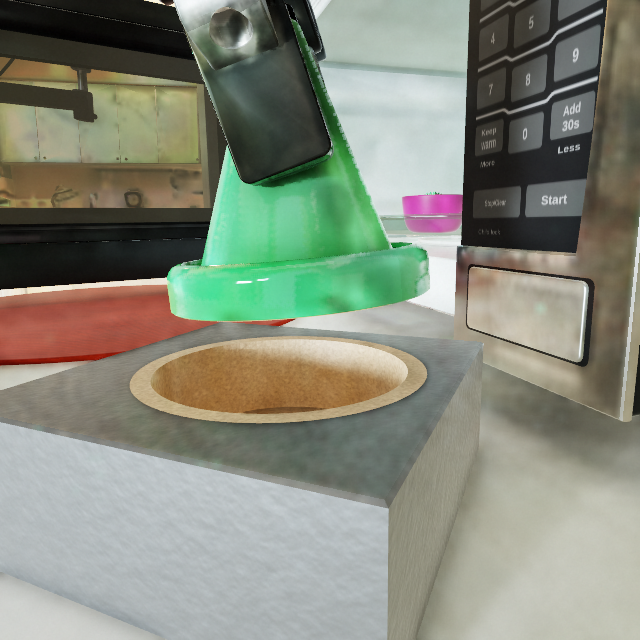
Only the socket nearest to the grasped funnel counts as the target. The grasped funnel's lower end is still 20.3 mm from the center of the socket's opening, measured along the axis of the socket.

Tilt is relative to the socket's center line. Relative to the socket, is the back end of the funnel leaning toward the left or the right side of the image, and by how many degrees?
Toward the left side, 4 degrees
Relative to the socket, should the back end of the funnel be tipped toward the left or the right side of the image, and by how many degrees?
Toward the right side, 4 degrees
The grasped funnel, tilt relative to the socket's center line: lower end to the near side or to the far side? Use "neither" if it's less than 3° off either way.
neither
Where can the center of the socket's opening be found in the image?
(281, 367)
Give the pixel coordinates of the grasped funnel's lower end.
(301, 296)
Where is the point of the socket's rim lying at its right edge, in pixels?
(404, 363)
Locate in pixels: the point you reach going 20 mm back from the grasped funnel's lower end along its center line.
(294, 223)
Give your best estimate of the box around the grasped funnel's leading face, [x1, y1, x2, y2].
[171, 279, 430, 322]
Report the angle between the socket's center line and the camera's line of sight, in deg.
74
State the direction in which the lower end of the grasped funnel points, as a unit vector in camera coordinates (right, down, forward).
[0.09, 0.98, 0.18]
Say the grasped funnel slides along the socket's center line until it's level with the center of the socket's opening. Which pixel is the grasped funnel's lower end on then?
(303, 367)
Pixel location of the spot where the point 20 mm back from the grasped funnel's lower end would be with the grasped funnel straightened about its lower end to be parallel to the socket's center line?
(299, 222)
